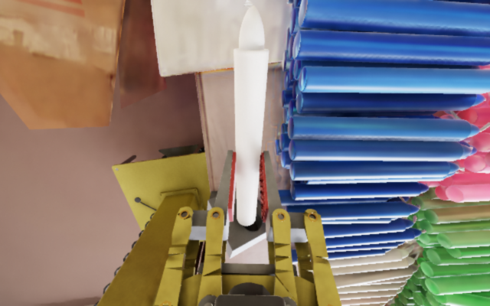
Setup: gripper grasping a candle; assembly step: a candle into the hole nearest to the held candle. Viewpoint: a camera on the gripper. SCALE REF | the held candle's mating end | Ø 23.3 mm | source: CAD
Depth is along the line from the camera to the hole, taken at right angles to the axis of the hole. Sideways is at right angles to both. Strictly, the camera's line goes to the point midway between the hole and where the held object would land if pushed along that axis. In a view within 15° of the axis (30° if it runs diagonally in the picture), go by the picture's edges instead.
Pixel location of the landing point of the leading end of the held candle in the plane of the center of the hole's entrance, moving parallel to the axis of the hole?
(245, 220)

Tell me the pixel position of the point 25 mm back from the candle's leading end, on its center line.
(246, 204)

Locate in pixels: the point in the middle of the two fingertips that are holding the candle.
(247, 161)

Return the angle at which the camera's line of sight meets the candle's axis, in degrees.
36

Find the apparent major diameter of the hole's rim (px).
21

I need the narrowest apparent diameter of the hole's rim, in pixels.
19

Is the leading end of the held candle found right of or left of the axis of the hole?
left

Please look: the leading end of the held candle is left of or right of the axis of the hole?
left

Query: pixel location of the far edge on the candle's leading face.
(249, 210)

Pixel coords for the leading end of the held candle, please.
(246, 217)

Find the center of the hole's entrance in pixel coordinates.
(251, 221)

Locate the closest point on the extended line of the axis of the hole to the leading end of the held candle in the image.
(252, 218)

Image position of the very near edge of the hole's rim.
(248, 230)

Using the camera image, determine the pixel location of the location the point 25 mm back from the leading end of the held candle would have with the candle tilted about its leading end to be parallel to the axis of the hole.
(250, 207)

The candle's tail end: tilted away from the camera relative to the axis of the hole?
yes

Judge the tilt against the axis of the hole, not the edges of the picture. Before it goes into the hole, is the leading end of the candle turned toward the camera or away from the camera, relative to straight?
toward

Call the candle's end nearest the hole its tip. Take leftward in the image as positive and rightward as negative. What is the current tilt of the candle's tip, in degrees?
-12°

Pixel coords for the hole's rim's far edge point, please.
(255, 212)

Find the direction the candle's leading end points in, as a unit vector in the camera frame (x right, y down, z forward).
[-0.02, 0.83, 0.56]
